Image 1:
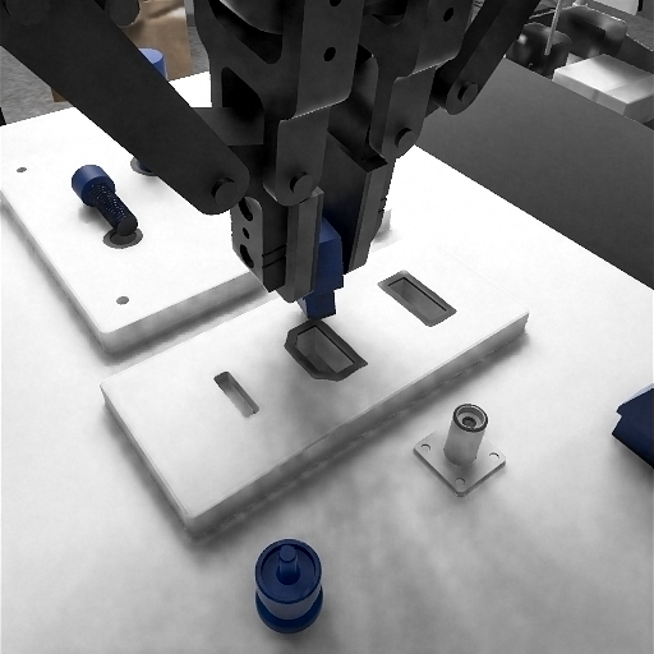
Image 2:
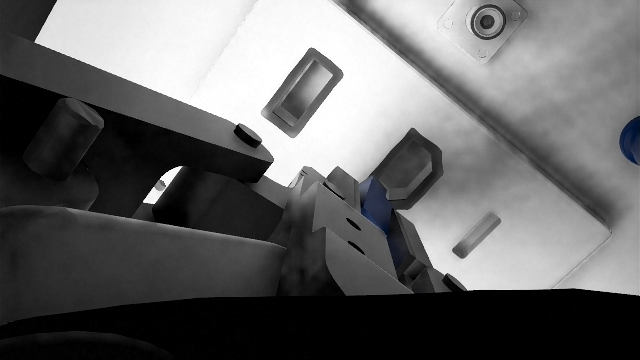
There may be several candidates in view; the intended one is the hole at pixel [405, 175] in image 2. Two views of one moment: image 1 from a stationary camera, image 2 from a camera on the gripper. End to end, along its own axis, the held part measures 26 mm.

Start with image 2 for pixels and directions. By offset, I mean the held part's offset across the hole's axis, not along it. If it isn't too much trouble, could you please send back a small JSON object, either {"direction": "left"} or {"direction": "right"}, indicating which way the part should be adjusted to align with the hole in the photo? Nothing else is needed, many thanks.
{"direction": "right"}
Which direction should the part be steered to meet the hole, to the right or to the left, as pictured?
It should be steered to the right.
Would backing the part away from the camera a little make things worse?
Yes
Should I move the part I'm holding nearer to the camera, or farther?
I should move it nearer.
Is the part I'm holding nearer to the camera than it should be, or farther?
It's farther than it should be.
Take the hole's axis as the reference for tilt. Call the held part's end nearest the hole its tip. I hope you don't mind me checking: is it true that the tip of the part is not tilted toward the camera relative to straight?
No
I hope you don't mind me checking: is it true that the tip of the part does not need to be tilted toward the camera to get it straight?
Yes
